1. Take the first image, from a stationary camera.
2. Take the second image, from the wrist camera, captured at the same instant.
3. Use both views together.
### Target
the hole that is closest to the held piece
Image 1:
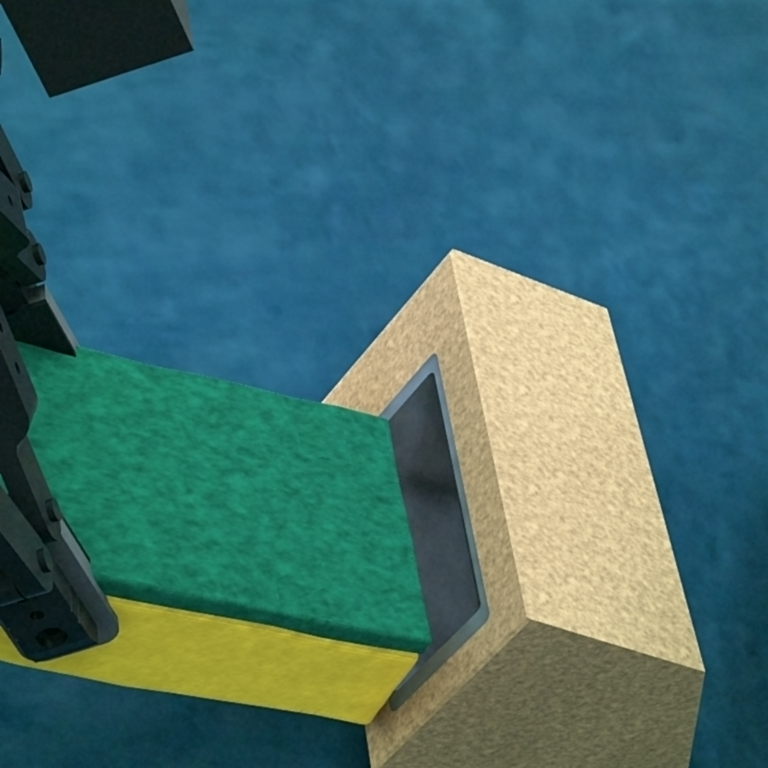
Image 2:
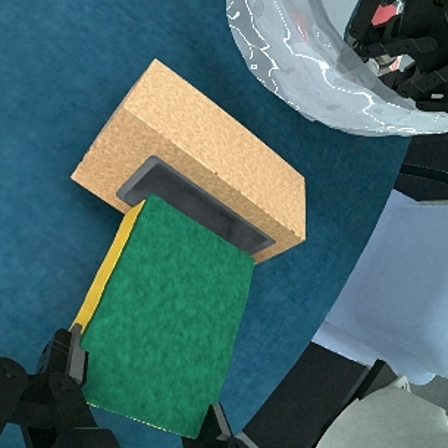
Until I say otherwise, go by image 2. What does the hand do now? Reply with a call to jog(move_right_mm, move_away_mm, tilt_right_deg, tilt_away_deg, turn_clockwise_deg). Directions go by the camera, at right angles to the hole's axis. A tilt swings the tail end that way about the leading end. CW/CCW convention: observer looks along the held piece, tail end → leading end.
jog(0.2, -11.6, 3, -6, 1)

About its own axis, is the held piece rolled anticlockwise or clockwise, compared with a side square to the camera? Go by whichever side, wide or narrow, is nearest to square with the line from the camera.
clockwise
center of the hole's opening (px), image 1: [412, 529]
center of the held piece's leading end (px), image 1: [382, 569]
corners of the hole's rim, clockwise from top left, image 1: [434, 368], [481, 607], [390, 698], [353, 460]
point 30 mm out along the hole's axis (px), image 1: [304, 495]
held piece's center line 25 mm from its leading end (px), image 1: [286, 550]
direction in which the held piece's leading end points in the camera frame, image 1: [0.89, 0.21, 0.41]
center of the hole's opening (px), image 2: [195, 219]
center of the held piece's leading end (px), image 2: [190, 236]
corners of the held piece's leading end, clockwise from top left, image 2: [124, 213], [152, 189], [256, 257], [218, 271]
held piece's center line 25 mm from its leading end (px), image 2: [175, 275]
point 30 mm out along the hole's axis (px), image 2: [181, 266]
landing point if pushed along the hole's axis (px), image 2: [191, 232]
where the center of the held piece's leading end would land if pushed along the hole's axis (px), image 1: [391, 572]
